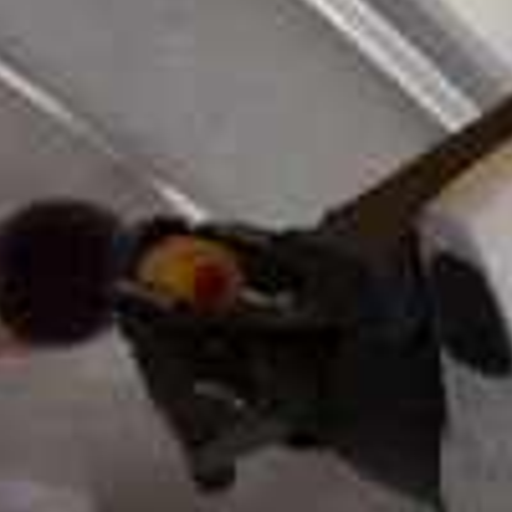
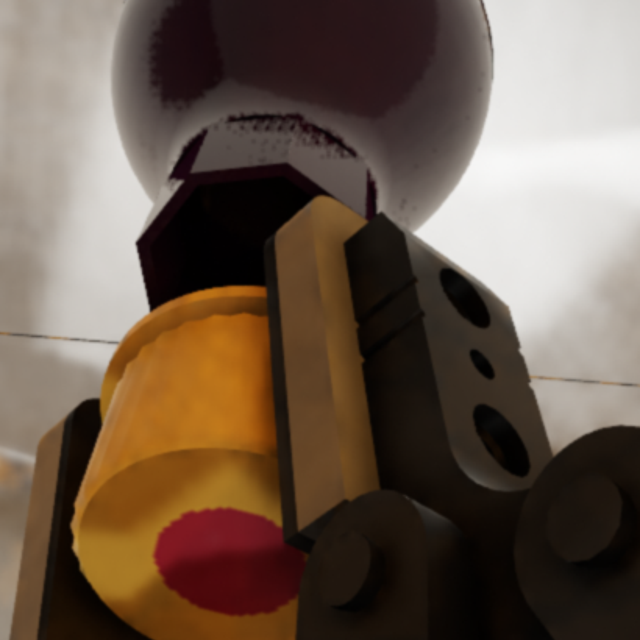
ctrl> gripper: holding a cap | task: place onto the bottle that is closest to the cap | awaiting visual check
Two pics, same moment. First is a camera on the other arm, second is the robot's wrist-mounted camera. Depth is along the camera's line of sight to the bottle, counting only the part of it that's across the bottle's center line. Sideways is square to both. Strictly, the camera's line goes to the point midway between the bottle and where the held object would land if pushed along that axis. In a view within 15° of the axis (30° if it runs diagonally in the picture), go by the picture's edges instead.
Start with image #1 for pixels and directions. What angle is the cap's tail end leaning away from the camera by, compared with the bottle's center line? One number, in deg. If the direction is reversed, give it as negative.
-6
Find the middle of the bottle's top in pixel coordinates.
(170, 251)
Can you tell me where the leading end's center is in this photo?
(179, 283)
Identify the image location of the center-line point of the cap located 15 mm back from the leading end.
(202, 285)
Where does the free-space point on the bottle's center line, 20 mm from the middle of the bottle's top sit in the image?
(204, 244)
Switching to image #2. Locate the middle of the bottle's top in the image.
(256, 275)
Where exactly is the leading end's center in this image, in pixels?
(259, 415)
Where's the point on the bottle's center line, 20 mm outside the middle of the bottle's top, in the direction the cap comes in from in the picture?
(235, 372)
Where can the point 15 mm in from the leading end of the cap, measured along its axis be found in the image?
(238, 522)
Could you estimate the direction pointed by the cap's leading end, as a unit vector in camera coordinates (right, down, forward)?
[0.11, -0.53, 0.84]
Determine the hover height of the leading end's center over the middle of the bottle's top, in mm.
7.4 mm
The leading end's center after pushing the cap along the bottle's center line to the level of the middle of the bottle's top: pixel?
(265, 378)
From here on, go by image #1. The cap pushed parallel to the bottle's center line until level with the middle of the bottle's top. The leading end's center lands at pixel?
(166, 285)
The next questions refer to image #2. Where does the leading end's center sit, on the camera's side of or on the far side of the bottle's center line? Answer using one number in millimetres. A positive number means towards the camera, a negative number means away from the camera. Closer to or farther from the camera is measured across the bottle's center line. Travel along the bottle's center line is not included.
-12.2
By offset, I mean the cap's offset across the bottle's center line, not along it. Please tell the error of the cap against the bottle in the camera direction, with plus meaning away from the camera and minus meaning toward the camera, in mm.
+12.2 mm
